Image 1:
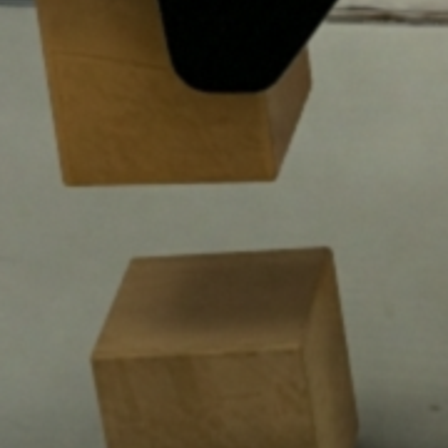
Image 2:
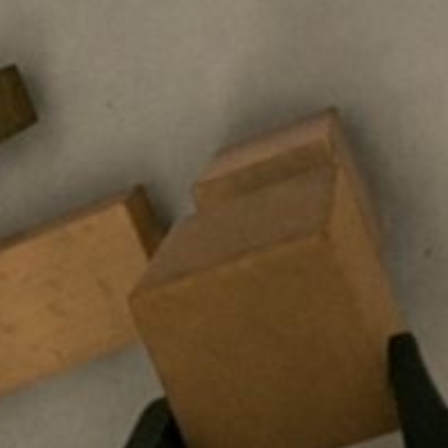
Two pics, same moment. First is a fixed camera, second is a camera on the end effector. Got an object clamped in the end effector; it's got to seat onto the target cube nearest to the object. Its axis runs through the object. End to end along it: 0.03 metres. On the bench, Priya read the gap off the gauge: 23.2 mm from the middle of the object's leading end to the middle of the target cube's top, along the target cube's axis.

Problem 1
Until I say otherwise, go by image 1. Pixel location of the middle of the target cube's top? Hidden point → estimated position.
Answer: (212, 298)

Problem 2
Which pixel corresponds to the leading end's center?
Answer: (190, 137)

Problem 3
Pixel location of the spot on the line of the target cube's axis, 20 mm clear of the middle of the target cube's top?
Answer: (191, 169)

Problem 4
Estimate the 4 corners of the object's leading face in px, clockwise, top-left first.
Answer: (108, 93), (314, 87), (277, 184), (61, 189)

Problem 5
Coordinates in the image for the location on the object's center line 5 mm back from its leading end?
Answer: (186, 105)

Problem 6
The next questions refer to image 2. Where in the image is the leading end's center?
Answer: (288, 270)

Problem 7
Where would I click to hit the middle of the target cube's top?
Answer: (285, 231)

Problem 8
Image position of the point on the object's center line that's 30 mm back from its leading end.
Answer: (264, 364)

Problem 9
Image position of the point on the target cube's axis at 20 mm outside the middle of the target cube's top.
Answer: (272, 271)

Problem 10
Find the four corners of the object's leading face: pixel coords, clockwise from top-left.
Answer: (175, 217), (340, 160), (403, 323), (239, 376)

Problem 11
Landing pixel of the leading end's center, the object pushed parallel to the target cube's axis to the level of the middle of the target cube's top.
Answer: (301, 224)

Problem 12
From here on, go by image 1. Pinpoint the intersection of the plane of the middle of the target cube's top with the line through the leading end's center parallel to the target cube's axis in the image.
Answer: (215, 287)

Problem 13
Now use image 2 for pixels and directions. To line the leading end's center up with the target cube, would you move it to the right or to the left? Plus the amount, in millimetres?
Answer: left, 2.6 mm

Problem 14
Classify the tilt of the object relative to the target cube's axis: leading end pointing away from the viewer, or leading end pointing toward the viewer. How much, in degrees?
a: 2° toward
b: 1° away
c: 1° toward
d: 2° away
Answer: a

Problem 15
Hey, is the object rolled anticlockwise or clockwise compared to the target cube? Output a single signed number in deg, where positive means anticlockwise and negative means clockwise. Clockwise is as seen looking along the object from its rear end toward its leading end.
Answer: -1

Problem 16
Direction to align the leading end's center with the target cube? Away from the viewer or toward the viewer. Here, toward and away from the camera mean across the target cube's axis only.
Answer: away

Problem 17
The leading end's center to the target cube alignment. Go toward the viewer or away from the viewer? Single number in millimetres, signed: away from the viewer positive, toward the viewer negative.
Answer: 2.3
